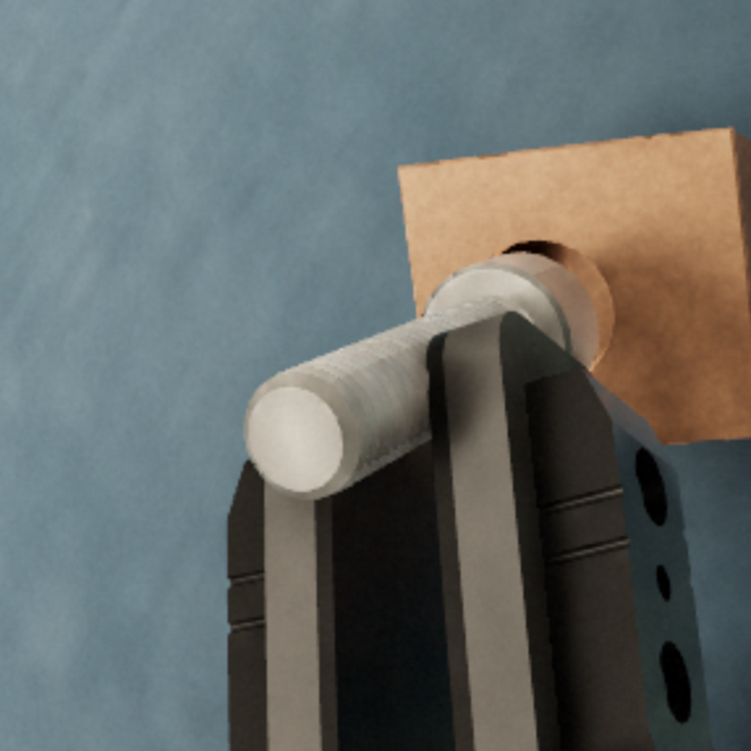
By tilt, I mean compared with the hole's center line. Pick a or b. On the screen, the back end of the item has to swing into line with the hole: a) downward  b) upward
b
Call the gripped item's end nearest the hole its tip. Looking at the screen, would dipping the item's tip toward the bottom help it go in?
Yes
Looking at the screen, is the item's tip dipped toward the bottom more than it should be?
No
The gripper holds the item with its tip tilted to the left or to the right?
The tip is tilted to the right.
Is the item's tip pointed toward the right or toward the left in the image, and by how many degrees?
Toward the right, 13°
